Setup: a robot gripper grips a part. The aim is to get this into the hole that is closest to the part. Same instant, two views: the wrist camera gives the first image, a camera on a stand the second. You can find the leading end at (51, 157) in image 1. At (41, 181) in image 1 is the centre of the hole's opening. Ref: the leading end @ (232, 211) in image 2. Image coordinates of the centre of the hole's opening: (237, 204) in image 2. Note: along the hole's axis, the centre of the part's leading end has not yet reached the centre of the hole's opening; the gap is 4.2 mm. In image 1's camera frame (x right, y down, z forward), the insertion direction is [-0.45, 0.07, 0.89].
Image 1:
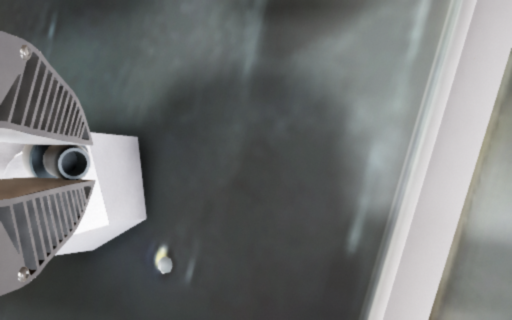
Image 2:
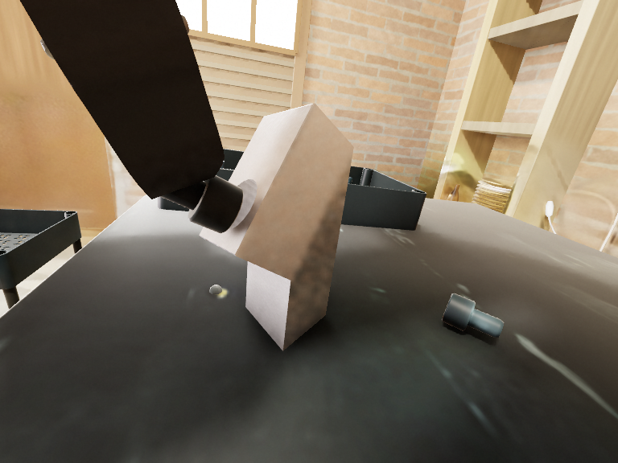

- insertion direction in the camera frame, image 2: [0.64, 0.42, 0.64]
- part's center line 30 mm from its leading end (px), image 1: (73, 163)

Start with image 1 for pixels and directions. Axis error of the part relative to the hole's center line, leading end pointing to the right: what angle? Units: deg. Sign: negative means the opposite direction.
-6

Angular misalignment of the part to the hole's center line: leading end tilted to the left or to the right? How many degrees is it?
left, 6 deg
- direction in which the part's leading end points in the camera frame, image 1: [-0.54, -0.07, 0.84]
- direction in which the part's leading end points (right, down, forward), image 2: [0.77, 0.38, 0.52]

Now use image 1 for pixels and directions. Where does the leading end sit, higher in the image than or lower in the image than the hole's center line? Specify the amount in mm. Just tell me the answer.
higher, 8.7 mm
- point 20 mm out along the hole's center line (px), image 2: (196, 179)
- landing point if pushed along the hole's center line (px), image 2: (240, 216)
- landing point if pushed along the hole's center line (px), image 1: (49, 158)
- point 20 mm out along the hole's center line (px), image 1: (47, 179)

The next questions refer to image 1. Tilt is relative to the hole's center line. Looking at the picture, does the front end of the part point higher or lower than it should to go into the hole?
higher

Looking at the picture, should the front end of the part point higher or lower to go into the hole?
lower
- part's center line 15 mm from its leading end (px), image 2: (196, 195)
